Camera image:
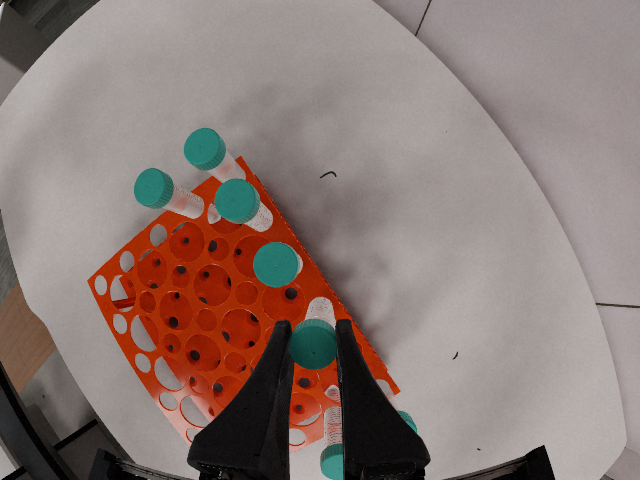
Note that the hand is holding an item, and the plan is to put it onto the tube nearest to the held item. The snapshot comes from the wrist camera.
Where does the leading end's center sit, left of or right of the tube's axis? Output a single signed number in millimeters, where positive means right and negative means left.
-2.4

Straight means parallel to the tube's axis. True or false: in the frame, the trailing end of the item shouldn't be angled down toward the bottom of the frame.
True

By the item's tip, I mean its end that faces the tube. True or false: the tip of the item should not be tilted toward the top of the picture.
True

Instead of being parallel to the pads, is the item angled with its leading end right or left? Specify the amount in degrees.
1° left

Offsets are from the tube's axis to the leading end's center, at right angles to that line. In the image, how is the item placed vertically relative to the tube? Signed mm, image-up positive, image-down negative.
-3.5 mm

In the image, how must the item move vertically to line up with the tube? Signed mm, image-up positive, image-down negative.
+3.5 mm

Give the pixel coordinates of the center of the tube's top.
(319, 331)

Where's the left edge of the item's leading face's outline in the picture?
(290, 339)

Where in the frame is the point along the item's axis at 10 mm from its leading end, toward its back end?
(313, 348)

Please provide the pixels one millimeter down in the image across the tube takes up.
2.1

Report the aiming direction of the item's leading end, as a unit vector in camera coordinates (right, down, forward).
[0.03, -0.02, 1.00]

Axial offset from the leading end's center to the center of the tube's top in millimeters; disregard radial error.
Unclear when looking along the axis: about 0 to 7 mm. A side view would settle it.

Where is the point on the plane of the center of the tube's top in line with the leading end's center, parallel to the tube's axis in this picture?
(314, 339)
